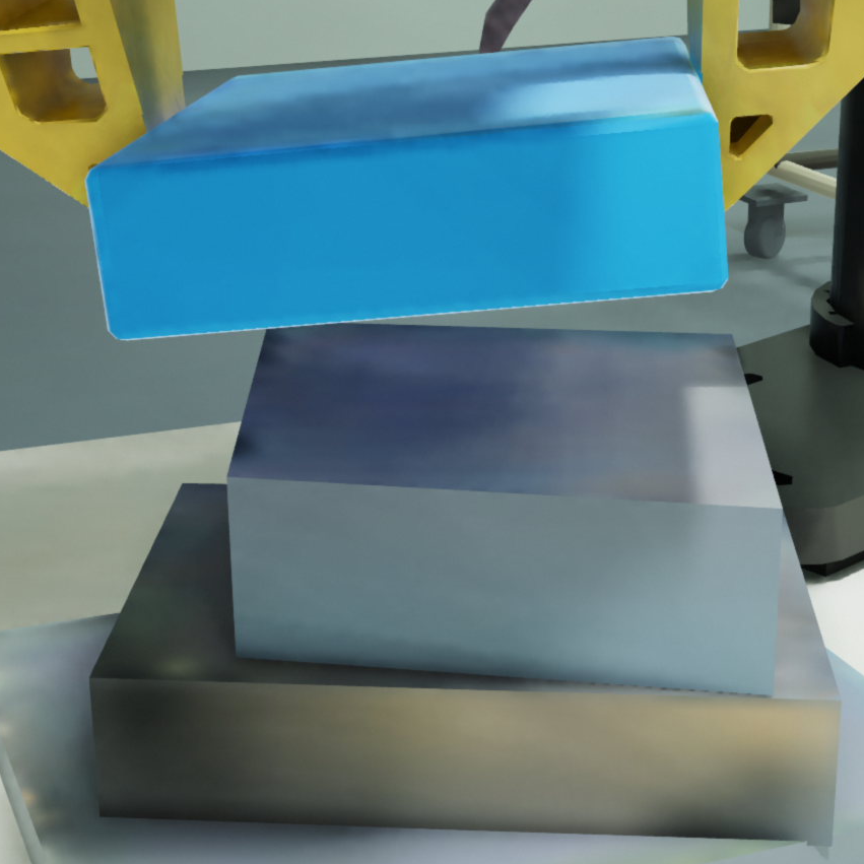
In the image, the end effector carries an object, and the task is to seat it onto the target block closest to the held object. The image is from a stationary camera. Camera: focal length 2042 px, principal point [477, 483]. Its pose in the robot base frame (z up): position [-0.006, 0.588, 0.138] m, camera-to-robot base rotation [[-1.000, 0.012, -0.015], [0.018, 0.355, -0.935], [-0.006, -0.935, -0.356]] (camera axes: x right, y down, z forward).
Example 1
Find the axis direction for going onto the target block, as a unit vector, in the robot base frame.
[0.00, 0.00, -1.00]
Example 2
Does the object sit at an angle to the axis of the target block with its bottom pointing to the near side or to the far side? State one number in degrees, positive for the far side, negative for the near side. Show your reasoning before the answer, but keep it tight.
Bottom at [440, 238]
10 mm back along its center line: [432, 160]
If it were straight, that would be at [439, 161]
The difference has a component of 1.2 px to the far side
At about 1.64 px/mm, that's 1.2 / 1.64 = 0.7 mm
Its rear end leans asin(0.7 / 10) = 4° that way, so its bottom points to the near side
=> -4
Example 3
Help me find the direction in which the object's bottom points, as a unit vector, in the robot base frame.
[-0.09, 0.08, -0.99]
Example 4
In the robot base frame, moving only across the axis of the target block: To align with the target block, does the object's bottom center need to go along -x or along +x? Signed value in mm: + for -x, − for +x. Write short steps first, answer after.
Move right ≈ 6.7 mm, along [-1.00, 0.01, 0.00]
Move to the far side ≈ 0.1 mm, along [-0.01, -1.00, 0.00]
x: 6.7 × -1.0 + 0.1 × -0.01 = -6.7 mm
=> 6.7
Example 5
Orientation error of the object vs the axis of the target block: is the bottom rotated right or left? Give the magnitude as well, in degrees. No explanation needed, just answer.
5 degrees right
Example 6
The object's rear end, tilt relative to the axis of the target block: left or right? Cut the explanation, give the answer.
left
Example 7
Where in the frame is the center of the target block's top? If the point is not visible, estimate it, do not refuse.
[493, 401]
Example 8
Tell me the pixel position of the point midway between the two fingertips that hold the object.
[444, 225]
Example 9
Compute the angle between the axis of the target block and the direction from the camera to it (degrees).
71
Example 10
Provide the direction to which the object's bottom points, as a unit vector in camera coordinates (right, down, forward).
[0.10, 0.95, 0.28]
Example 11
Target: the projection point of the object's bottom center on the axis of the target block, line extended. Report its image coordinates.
[492, 237]
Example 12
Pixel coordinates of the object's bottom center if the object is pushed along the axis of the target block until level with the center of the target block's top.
[442, 402]
